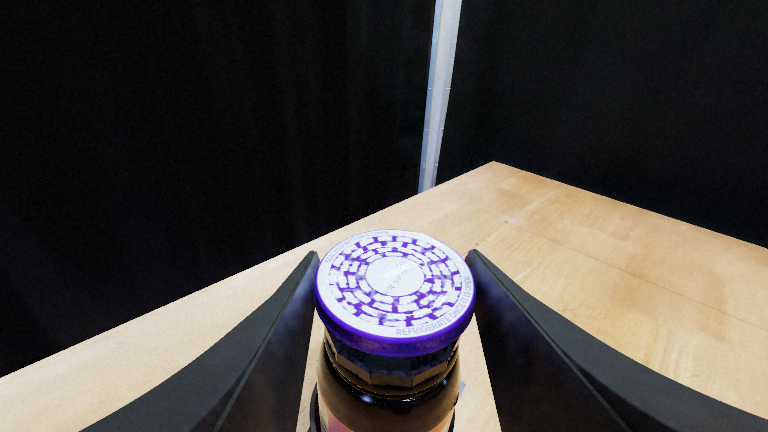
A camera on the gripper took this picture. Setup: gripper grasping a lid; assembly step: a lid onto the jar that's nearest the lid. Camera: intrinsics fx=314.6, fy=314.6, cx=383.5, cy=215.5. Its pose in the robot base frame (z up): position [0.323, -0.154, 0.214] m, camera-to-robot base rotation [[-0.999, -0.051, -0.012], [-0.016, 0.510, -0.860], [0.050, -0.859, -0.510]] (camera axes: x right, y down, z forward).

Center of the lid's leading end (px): (394, 287)
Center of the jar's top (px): (393, 313)
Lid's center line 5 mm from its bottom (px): (394, 278)
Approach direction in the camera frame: [-0.05, 0.86, 0.51]
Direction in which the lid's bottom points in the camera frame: [-0.03, 0.85, 0.52]

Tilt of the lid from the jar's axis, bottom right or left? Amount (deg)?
Right, 0.8 deg

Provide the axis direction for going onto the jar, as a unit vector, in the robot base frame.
[0.00, 0.00, -1.00]

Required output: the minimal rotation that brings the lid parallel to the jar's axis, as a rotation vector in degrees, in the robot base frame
[1, -1, 0]

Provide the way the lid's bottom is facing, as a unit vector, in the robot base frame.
[-0.02, -0.01, -1.00]
